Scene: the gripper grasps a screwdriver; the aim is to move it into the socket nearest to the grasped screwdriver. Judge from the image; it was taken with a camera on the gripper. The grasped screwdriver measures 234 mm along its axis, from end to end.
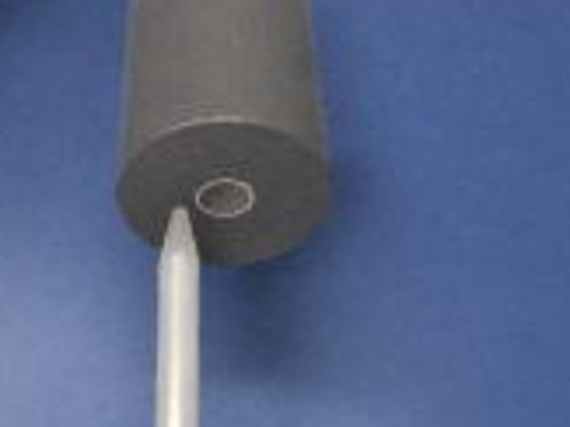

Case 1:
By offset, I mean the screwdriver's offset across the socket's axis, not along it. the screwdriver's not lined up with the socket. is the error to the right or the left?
to the left
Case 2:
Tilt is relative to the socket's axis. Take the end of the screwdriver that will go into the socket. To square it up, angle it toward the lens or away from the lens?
Away from the lens
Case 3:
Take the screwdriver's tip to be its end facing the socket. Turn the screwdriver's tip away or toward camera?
away
